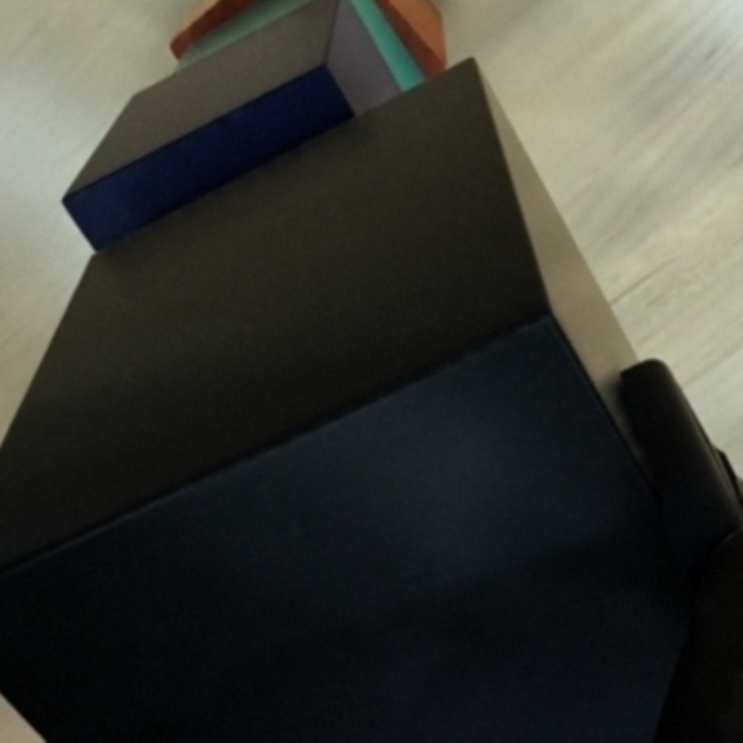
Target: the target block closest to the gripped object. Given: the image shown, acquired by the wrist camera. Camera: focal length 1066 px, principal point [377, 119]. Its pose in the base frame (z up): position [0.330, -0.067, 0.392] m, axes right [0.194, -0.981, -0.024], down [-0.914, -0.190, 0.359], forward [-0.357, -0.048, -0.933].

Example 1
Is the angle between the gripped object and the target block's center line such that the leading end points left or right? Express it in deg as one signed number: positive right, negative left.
-2

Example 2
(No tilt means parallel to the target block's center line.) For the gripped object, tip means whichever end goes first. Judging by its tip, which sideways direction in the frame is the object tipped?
Left

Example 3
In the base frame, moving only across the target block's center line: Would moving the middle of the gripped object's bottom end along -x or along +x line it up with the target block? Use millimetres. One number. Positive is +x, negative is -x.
3
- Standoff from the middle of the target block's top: 9 mm
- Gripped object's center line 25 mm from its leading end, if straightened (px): [377, 421]
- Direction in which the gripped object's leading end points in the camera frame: [-0.02, -0.37, 0.93]

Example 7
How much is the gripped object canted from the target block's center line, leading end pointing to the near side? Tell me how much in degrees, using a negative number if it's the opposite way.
0

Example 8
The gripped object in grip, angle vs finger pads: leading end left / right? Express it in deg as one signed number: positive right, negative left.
0
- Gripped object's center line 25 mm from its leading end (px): [385, 423]
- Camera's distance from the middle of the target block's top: 17.7 cm
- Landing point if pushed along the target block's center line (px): [382, 294]

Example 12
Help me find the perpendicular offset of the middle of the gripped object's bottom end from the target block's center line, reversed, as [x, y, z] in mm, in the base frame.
[2.7, 19.8, 0.0]
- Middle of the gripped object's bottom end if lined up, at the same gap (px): [260, 285]

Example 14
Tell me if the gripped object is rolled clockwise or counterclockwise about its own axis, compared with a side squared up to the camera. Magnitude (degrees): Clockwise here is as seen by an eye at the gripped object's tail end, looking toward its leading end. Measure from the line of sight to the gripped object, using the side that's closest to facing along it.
27° counterclockwise

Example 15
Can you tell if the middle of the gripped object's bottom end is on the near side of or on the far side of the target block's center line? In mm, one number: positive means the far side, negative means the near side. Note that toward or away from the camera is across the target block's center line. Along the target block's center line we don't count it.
4

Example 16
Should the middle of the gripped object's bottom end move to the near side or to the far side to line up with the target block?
Near side
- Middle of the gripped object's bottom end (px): [381, 322]

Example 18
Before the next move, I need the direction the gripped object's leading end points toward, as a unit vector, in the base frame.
[0.00, 0.04, -1.00]

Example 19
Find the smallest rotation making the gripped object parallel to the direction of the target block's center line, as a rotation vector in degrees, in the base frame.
[-2, 0, 0]
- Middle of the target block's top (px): [267, 258]
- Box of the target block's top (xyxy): [54, 61, 473, 429]

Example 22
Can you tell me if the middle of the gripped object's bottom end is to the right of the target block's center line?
Yes

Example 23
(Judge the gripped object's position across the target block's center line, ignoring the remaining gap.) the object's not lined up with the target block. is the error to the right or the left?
to the right
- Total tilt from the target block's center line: 2°
